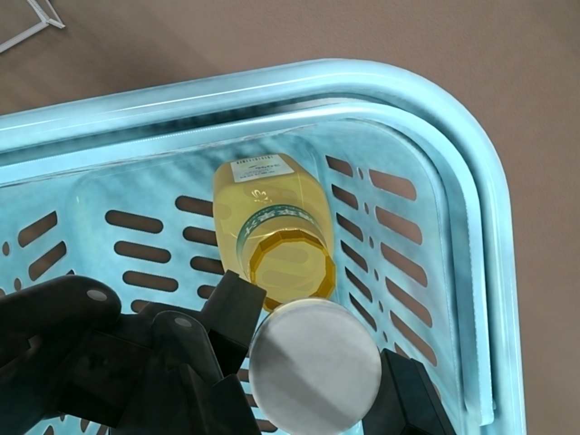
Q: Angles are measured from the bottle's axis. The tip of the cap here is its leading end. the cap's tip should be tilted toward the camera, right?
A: yes

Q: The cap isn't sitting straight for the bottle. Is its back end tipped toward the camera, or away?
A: Toward

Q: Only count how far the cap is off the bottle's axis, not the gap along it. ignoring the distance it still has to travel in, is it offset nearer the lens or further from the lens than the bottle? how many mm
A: further from the lens, 13.0 mm
